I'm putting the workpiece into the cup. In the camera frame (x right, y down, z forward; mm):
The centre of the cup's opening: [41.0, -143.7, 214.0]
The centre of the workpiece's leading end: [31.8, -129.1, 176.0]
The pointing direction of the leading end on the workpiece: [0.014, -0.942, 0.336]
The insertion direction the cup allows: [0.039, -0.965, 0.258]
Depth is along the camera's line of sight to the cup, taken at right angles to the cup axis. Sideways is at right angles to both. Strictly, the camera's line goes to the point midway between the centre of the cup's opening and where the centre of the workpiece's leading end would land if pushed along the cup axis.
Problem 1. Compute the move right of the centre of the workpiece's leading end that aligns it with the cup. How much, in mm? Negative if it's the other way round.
2

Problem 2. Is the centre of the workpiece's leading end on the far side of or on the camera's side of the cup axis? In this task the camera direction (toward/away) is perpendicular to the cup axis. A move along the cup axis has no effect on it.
camera's side

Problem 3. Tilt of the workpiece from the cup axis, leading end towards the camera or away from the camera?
away

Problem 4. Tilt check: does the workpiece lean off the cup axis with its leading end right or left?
left
